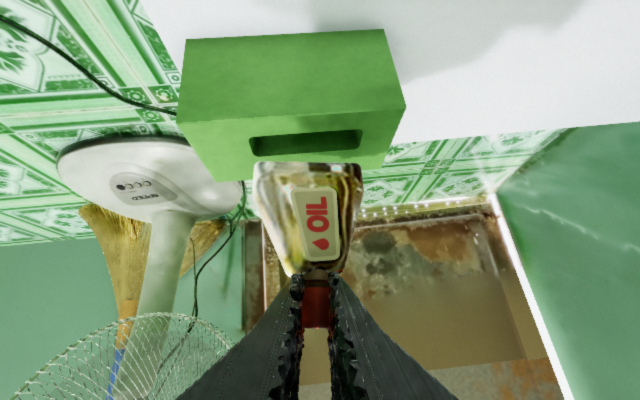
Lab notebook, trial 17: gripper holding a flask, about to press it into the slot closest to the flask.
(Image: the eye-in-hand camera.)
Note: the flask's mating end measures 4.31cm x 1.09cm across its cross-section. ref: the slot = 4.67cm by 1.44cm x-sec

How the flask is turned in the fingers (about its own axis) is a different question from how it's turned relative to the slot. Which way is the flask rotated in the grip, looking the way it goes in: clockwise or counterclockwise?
clockwise
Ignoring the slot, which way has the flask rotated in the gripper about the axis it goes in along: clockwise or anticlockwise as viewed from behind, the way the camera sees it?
clockwise
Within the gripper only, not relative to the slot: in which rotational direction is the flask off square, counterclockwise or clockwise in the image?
Clockwise
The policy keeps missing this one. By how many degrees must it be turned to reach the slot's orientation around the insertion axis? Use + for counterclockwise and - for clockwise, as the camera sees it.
9.1°
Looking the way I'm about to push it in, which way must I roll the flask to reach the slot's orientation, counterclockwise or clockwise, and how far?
Counterclockwise, 9.1°.
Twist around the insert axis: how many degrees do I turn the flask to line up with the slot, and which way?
9.1°, counterclockwise
